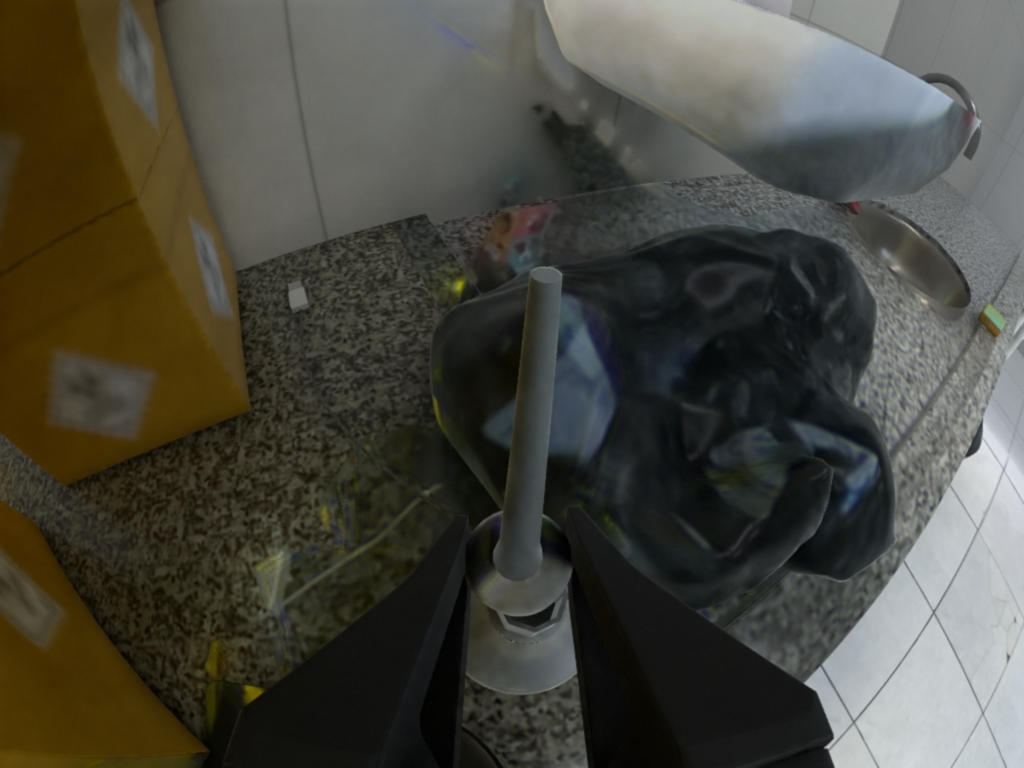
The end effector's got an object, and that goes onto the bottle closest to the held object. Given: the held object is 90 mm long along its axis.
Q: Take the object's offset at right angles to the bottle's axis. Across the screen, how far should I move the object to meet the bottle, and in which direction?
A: 4.4 mm to the right

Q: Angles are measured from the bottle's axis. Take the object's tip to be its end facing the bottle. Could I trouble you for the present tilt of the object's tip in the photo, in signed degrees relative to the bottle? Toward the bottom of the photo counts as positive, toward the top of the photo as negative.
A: -7°

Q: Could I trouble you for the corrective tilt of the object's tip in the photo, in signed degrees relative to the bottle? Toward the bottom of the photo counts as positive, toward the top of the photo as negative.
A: +7°

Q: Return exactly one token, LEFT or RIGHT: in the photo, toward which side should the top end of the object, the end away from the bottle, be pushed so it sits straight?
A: RIGHT

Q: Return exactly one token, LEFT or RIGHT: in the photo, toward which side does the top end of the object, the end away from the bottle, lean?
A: LEFT

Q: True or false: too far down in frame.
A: False

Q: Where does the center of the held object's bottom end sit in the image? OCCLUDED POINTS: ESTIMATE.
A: (518,570)

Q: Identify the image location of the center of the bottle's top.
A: (532,597)

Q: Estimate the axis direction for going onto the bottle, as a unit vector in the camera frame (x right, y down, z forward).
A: [-0.07, 0.59, 0.80]

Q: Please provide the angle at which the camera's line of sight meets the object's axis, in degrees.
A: 7°

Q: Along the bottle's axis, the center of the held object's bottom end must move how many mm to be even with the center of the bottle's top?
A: Hard to tell from nearly end-on: about 0 to 12 mm. A side view would settle it.

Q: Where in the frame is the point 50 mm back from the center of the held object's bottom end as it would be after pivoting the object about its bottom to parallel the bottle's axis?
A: (542,500)

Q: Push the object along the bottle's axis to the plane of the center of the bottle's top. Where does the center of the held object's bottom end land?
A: (516,575)
